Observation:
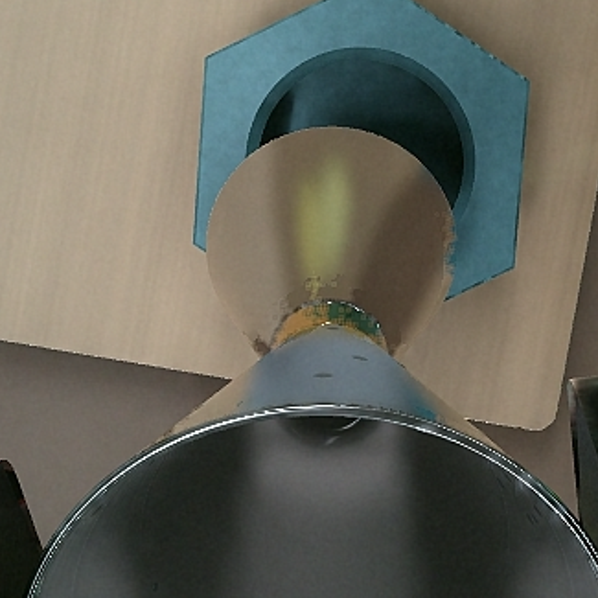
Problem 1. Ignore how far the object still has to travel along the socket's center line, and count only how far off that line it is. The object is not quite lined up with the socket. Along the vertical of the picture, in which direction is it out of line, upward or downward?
Downward
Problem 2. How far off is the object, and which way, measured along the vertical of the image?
15.5 mm toward the bottom
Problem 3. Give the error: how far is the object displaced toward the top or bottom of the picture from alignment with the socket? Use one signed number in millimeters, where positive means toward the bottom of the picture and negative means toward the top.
+15.5 mm
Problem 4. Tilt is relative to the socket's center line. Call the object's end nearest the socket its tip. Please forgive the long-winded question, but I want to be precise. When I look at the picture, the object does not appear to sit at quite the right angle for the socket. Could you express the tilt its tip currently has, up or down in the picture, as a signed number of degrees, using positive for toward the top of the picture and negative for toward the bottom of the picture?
+13°
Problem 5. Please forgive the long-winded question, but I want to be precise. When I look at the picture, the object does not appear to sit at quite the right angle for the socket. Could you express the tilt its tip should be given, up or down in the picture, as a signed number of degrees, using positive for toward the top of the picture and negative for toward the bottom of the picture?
-13°
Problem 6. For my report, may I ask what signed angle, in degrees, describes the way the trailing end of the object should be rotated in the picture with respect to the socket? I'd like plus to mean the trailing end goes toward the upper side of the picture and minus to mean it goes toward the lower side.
+13°
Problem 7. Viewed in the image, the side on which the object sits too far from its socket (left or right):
Left
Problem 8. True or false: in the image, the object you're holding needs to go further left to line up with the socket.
False
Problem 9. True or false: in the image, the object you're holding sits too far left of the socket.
True
